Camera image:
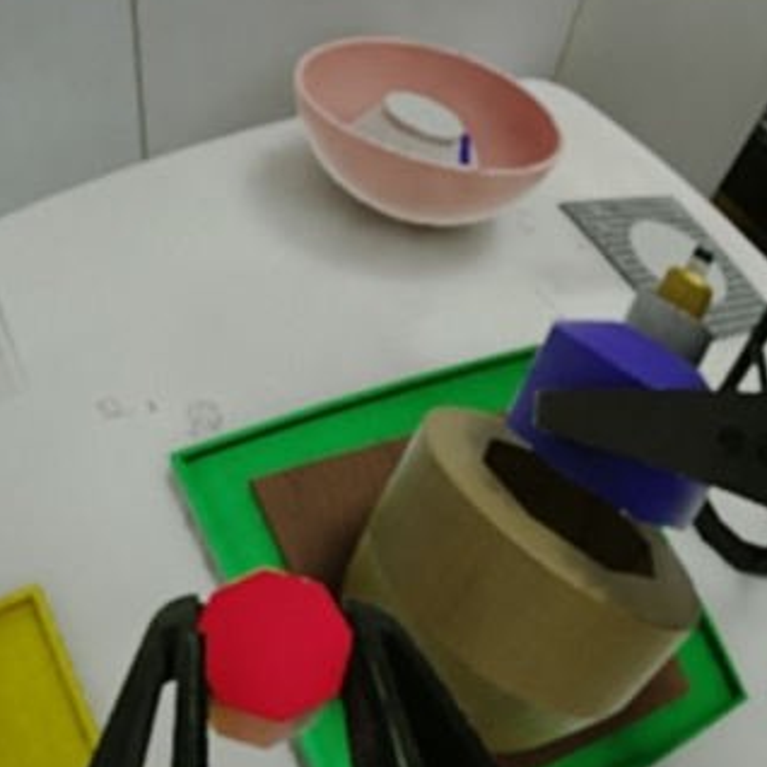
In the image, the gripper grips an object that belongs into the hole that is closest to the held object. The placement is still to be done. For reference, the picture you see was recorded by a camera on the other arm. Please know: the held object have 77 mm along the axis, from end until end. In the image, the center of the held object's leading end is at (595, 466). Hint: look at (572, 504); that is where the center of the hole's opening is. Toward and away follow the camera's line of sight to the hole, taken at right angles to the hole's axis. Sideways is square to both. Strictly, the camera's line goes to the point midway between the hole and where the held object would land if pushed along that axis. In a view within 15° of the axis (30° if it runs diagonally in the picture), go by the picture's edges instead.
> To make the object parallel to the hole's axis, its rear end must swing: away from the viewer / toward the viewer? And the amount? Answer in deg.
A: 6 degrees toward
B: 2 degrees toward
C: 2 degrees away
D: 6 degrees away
B
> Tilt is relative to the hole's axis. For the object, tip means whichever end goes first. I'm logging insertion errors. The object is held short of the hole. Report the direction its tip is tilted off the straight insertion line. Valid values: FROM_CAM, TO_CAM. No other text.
TO_CAM
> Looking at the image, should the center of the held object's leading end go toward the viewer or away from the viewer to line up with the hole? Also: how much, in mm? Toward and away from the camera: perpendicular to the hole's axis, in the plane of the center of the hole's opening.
Can't tell exactly from this view: probably between 6.0 mm toward and 6.0 mm away. I'd look again from closer, or from another side.
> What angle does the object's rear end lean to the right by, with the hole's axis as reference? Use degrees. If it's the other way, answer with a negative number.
-4
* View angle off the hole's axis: 73 degrees
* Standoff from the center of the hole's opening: 14.7 mm
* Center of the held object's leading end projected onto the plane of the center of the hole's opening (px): (571, 502)
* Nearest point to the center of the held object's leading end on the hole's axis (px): (596, 467)
